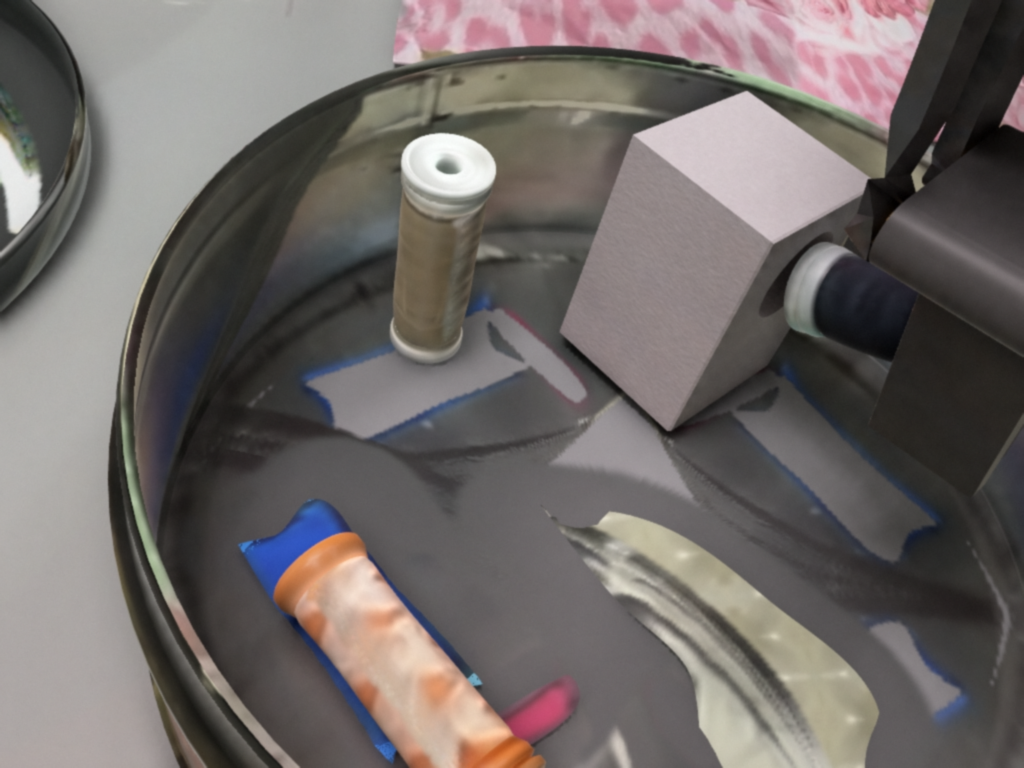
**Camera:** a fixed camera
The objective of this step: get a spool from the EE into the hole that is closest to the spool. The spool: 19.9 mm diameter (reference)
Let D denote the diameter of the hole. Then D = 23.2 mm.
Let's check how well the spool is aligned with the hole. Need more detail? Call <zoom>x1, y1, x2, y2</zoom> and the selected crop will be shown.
<zoom>740, 150, 980, 390</zoom>
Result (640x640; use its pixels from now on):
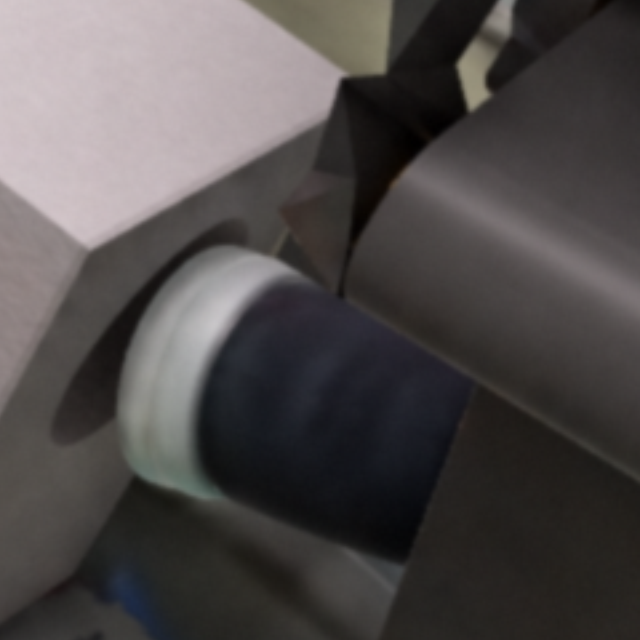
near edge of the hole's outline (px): (120, 311)
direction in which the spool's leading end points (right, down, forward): [-0.62, -0.34, 0.71]

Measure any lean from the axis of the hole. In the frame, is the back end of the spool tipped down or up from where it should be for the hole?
up

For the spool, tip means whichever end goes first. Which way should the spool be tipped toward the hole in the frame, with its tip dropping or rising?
rising
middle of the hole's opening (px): (149, 334)
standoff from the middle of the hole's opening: 4 mm
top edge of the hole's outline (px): (246, 220)
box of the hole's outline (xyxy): [50, 218, 248, 446]
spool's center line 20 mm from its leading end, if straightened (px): (387, 518)
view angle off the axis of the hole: 76°

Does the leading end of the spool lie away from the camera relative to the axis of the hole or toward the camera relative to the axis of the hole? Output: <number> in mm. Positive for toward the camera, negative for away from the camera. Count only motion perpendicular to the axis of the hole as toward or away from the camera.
0

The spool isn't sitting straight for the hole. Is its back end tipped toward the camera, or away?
Toward

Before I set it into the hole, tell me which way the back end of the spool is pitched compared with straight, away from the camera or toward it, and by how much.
Toward the camera by 20°
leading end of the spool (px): (189, 363)
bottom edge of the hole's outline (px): (55, 445)
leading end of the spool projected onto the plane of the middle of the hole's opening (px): (150, 333)
